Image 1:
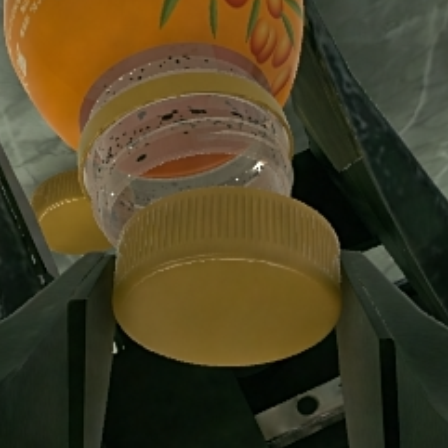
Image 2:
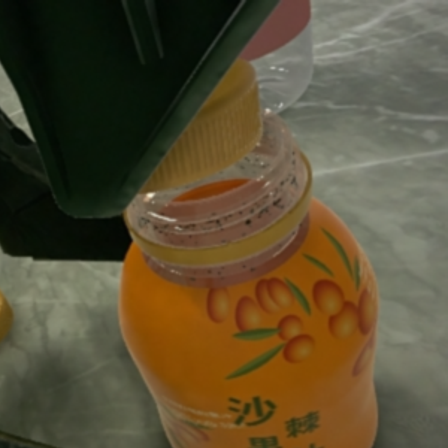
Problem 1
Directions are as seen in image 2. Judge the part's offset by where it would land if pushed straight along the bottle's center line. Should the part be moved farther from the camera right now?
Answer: Yes

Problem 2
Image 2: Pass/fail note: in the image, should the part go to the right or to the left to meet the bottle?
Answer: To the right

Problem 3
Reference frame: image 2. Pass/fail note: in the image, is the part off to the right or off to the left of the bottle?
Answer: Off to the left

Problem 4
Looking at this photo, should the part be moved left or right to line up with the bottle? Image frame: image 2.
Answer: It should be moved right.

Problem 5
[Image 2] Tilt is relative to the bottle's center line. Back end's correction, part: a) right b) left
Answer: b

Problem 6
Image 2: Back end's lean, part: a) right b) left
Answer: a

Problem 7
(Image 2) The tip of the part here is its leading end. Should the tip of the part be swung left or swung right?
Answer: It should be swung right.

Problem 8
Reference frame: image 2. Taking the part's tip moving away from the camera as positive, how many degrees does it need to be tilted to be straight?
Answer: 11°

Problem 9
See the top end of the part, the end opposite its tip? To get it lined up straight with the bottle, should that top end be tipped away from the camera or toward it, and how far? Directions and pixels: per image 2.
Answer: Toward the camera, 11 degrees.
